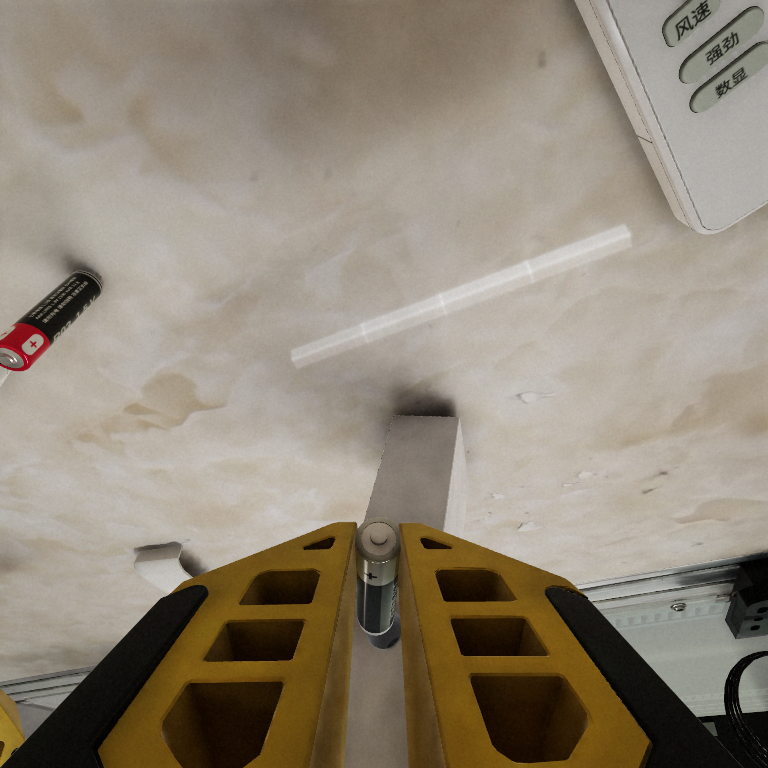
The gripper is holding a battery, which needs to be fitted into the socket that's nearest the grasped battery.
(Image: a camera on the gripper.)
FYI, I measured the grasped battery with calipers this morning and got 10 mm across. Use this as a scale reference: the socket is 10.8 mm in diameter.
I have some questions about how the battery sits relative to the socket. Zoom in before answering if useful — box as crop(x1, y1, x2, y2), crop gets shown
crop(280, 500, 460, 680)
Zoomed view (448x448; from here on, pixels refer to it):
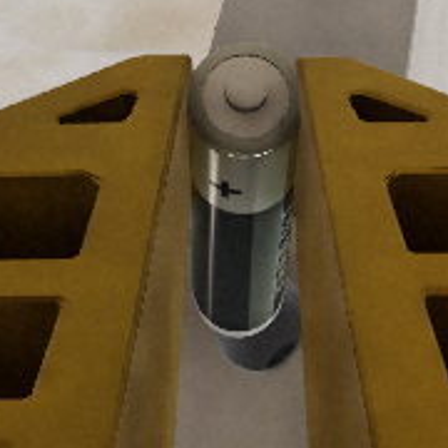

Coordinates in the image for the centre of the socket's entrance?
(259, 320)

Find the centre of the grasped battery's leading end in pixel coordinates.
(238, 289)

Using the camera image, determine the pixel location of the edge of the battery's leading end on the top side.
(239, 242)

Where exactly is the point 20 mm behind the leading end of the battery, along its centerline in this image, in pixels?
(241, 212)

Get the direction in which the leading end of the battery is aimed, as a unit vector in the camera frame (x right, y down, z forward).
[-0.03, 0.75, 0.67]

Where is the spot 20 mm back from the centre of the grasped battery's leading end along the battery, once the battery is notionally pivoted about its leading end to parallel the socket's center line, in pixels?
(191, 215)

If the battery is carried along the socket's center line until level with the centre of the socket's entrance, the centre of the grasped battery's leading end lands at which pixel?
(268, 337)

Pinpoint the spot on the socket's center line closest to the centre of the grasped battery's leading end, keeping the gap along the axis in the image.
(228, 271)

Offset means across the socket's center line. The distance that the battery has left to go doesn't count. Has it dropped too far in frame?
Yes

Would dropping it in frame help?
No

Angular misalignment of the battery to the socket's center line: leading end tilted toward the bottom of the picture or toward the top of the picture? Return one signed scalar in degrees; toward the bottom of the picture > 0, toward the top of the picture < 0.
0

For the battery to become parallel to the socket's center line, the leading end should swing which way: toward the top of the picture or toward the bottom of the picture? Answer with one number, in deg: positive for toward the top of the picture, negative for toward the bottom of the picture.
0

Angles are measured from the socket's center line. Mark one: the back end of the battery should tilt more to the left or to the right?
left

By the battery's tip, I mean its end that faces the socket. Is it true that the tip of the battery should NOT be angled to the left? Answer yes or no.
yes
